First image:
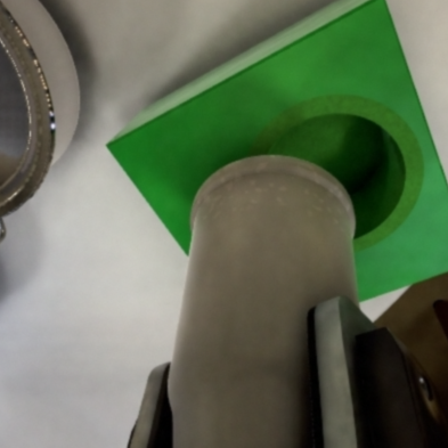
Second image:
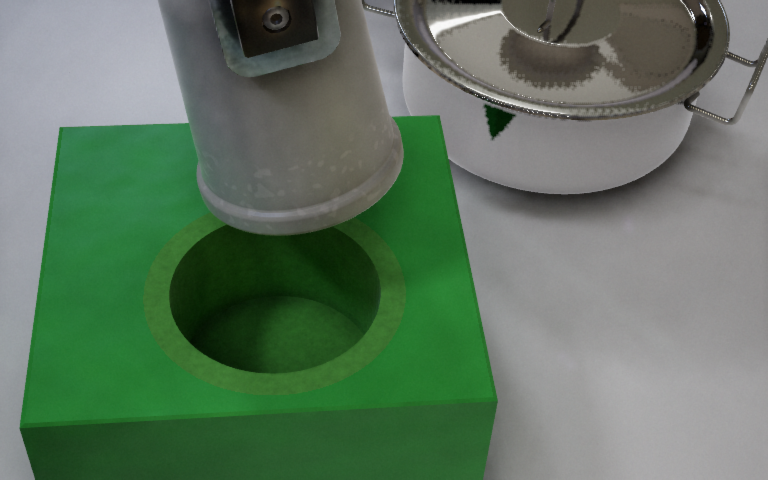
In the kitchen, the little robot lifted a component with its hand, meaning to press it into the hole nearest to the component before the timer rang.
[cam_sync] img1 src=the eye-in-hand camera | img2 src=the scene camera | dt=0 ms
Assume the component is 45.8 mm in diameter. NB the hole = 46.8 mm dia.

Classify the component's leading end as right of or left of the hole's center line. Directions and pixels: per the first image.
Left
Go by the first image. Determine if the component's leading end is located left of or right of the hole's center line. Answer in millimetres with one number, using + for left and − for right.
19
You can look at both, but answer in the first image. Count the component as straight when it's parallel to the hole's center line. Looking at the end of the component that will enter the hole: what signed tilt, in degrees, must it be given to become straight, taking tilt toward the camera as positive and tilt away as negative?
-12°
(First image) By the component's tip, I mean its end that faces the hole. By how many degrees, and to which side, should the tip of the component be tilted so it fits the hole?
3° to the left
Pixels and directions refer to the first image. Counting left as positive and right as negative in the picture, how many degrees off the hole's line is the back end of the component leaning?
3°
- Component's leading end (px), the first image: [272, 219]
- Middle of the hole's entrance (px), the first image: [331, 184]
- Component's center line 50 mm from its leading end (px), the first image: [266, 398]
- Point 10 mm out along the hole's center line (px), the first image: [335, 198]
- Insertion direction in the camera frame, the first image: [0.04, -0.48, 0.88]
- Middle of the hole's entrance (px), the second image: [275, 289]
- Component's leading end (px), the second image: [302, 170]
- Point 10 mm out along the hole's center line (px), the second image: [274, 258]
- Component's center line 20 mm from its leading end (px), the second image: [283, 95]
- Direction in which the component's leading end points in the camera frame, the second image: [0.15, 0.75, 0.64]
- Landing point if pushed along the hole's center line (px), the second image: [302, 230]
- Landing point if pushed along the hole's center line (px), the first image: [272, 189]
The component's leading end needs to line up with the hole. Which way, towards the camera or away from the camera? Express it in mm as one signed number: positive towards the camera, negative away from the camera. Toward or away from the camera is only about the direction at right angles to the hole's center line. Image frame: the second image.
18
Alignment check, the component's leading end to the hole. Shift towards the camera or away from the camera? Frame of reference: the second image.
Towards
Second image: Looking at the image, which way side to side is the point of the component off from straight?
Right
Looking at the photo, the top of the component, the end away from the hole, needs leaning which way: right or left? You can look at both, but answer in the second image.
right
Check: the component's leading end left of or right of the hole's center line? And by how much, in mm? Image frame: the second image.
Right, 6 mm
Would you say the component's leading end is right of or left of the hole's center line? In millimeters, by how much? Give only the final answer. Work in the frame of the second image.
Right, 6 mm
